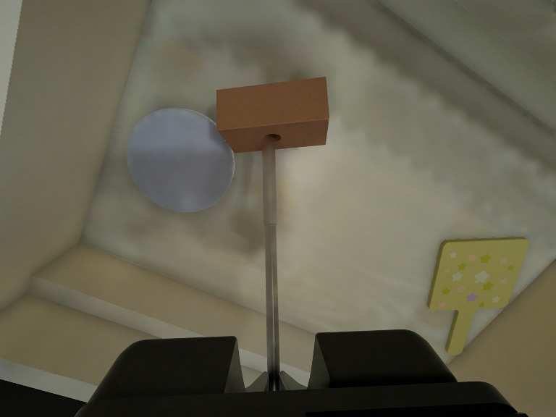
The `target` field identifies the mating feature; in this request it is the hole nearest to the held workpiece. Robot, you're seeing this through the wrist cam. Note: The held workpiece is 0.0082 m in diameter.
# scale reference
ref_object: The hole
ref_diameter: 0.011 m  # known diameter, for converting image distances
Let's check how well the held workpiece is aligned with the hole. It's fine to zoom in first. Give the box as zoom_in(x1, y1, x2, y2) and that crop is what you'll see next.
zoom_in(210, 100, 310, 200)
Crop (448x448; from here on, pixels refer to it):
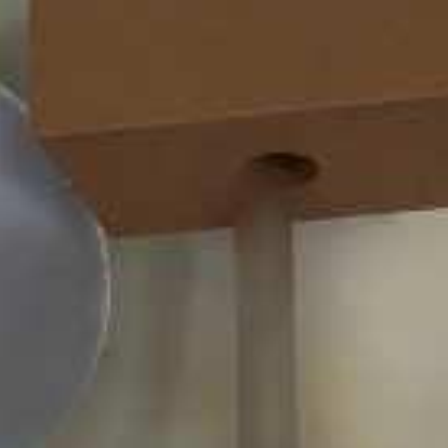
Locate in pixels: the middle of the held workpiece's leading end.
(263,210)
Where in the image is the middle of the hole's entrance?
(278,171)
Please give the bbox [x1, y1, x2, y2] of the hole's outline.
[238, 152, 319, 188]
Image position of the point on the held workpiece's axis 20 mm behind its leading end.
(266,346)
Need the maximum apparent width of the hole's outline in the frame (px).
81
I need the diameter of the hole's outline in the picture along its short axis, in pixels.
36
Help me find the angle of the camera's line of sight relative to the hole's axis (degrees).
65
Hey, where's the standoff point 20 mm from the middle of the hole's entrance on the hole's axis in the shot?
(284,311)
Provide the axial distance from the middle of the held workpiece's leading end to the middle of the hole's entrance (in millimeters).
3.0
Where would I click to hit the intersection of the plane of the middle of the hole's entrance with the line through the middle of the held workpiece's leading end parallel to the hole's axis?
(262,190)
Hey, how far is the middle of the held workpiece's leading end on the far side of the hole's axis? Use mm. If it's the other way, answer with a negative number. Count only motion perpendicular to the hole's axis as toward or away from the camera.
6.0
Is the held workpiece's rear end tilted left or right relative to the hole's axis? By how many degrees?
1 degree left
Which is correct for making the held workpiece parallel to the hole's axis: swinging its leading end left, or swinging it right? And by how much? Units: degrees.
1 degree left
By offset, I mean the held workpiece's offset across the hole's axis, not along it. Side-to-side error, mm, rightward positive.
-2.4 mm
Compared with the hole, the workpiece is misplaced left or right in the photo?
Left
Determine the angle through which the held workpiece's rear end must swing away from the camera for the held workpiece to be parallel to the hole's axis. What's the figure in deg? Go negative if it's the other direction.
0
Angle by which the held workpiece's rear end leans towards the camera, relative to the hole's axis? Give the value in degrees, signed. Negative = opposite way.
0
